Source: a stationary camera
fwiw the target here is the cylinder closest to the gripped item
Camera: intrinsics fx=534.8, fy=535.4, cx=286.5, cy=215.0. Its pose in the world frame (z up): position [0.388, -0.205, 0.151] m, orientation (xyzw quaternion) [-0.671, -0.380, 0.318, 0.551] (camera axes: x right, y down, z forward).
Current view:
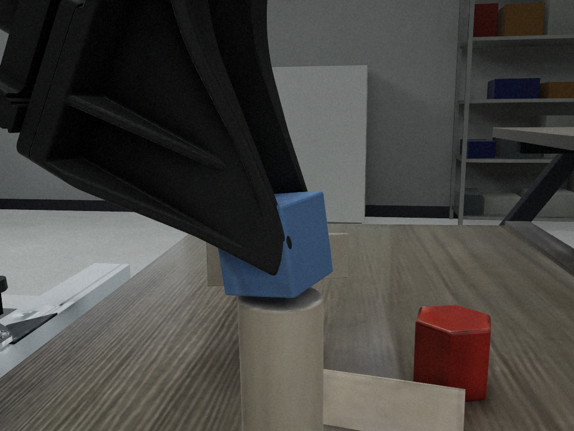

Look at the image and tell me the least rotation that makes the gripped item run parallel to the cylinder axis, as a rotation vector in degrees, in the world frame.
[-5, 6, 0]
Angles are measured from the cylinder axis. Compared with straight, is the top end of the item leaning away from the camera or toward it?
Away
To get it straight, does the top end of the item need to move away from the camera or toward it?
Toward
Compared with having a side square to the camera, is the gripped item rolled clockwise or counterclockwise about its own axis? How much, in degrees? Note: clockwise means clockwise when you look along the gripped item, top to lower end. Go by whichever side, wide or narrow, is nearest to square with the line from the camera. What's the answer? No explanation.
32.4 degrees clockwise
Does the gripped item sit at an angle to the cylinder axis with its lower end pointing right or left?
Right
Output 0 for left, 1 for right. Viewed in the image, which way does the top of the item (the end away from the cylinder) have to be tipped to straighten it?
1
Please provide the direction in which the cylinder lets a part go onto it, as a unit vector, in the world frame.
[0.00, 0.00, -1.00]
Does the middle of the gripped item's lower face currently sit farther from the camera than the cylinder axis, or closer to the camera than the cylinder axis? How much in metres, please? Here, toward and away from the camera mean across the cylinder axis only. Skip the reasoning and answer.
0.001 m farther
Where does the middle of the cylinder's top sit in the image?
(280, 295)
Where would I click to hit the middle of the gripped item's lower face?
(280, 283)
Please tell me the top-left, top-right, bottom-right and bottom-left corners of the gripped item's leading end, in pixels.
(223, 295), (269, 270), (334, 271), (294, 298)
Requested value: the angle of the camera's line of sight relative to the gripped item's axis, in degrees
74.4
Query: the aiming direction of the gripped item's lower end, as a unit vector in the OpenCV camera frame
[0.13, 0.98, 0.15]
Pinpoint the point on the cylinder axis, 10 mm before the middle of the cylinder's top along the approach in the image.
(280, 267)
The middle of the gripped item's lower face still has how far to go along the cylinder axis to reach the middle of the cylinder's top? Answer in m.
0.004 m
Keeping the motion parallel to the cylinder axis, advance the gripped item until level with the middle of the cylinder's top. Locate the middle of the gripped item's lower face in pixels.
(281, 294)
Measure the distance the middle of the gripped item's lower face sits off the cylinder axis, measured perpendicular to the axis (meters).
0.001
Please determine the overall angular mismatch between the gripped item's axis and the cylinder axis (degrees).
7.5
